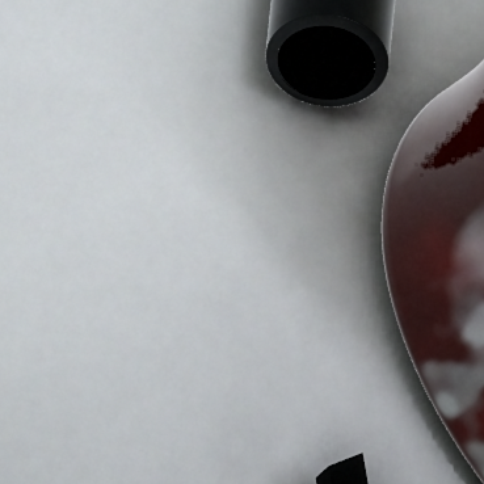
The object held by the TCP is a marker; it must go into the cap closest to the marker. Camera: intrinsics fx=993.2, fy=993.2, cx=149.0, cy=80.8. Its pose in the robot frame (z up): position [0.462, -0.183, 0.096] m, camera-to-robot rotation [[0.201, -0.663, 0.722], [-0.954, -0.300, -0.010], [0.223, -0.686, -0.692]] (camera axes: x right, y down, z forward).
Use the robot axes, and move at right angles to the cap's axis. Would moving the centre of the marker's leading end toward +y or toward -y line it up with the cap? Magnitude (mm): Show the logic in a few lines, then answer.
Move to the right ≈ -5.7 mm, along [0.00, -0.96, 0.29]
Move further from the camera ≈ -2.2 mm, along [0.00, -0.29, -0.96]
y: -5.7 × -0.96 + -2.2 × -0.29 = 6.1 mm
Answer: 6.1 mm +y
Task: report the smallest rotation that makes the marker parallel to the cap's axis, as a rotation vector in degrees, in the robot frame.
[0, -2, -12]
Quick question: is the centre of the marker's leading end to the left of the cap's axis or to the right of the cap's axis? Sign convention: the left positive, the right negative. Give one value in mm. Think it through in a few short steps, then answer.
Leading end at [342, 455], cap at [325, 63]
Gap along the axis ≈ 54.7 mm
Pushed straight in, it lands at [367, 79]
Its miss has a component of 42.8 px to the right
Scale that way ≈ 7.5 px/mm
Offset = 42.8 / 7.5 = 5.7 mm
Answer: -5.7
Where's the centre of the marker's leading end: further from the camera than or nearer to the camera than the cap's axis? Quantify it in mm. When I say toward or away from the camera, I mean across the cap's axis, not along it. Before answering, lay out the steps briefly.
Leading end at [342, 455], cap at [325, 63]
Gap along the axis ≈ 54.7 mm
Pushed straight in, it lands at [367, 79]
Its miss has a component of 12.3 px further from the camera
Scale that way ≈ 5.53 px/mm
Offset = 12.3 / 5.53 = 2.2 mm
Answer: 2.2 mm further
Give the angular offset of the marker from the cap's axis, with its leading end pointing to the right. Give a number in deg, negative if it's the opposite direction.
-12
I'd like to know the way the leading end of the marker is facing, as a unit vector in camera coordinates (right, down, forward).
[-0.01, -0.69, 0.73]
